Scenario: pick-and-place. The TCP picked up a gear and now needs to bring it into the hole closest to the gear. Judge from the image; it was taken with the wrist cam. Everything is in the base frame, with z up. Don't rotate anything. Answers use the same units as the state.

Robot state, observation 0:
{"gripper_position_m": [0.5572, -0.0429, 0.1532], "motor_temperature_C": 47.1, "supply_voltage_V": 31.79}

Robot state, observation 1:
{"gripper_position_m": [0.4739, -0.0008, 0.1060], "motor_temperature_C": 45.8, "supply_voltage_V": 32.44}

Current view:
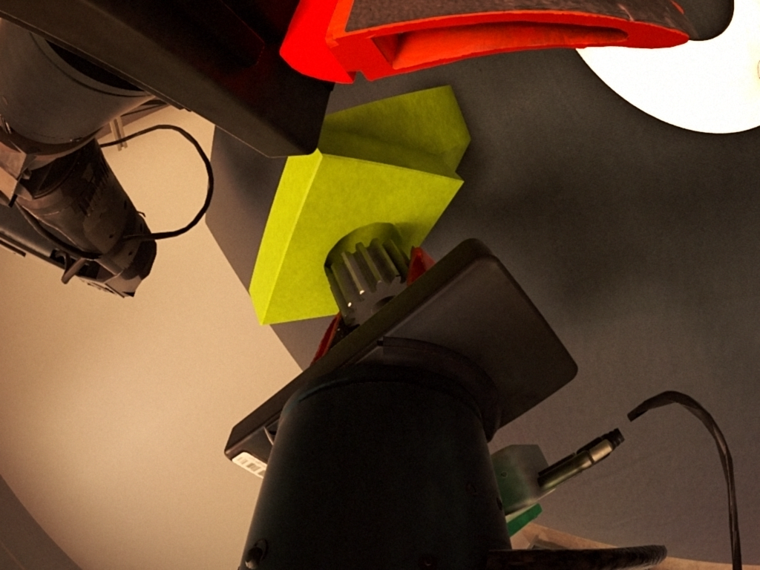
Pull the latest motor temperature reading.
45.8 C

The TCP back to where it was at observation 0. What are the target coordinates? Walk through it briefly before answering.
Now at [0.4739, -0.0008, 0.1060]
Move by [0.0833, -0.0421, 0.0472]
x: 0.4739 + 0.0833 = 0.5572
y: -0.0008 - 0.0421 = -0.0429
z: 0.1060 + 0.0472 = 0.1532
Answer: [0.5572, -0.0429, 0.1532]

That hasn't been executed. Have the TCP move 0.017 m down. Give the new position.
[0.4739, -0.0008, 0.0890]
